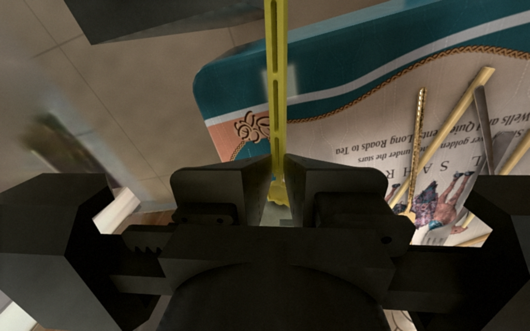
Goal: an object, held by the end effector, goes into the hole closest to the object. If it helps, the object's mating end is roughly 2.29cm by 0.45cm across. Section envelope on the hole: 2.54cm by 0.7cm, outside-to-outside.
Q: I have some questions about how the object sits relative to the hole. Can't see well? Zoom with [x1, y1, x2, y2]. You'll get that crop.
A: [230, 110, 360, 240]
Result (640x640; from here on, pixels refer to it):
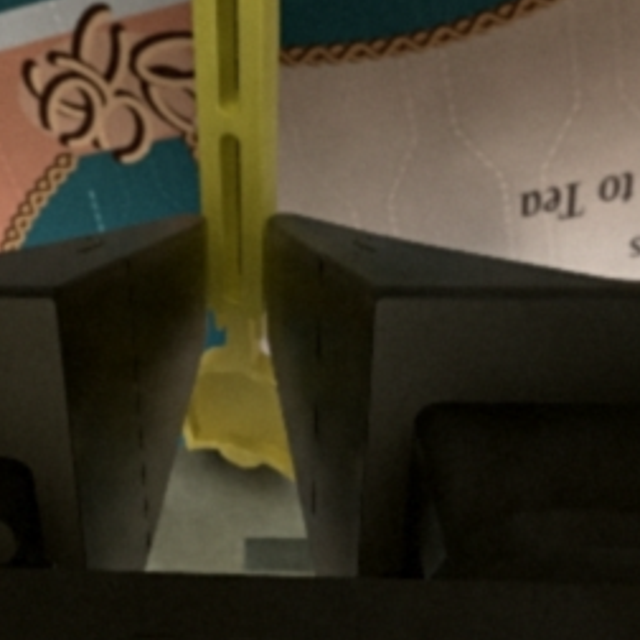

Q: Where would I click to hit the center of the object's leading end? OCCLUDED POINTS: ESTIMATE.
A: x=244, y=457

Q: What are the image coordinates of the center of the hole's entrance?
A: x=319, y=555

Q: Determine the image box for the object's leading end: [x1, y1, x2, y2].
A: [186, 432, 305, 484]

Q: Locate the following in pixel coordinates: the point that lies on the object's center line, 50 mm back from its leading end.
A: x=241, y=220

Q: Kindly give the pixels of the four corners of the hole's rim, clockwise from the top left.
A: x=244, y=537, x=395, y=539, x=398, y=574, x=242, y=571

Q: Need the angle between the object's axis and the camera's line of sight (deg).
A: 42 deg

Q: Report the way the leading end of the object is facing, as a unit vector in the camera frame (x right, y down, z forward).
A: [0.06, 0.80, 0.60]

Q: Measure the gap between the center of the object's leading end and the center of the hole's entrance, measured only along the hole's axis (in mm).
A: 8 mm

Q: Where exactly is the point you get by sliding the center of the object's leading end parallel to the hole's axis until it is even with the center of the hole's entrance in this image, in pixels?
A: x=248, y=489

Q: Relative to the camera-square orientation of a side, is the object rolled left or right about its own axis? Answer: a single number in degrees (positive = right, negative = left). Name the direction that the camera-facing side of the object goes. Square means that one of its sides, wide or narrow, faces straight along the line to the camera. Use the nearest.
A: -22

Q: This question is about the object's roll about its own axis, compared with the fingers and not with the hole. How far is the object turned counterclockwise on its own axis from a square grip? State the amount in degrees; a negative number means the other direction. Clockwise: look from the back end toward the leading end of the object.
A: -20

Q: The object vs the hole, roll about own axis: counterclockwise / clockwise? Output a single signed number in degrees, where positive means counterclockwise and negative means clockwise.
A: -18

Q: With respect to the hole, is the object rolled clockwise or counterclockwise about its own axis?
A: clockwise

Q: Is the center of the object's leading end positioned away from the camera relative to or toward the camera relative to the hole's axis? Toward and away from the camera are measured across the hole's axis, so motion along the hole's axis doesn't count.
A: away

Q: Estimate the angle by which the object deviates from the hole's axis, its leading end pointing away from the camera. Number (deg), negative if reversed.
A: 1

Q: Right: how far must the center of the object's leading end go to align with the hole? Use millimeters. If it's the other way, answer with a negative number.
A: 11
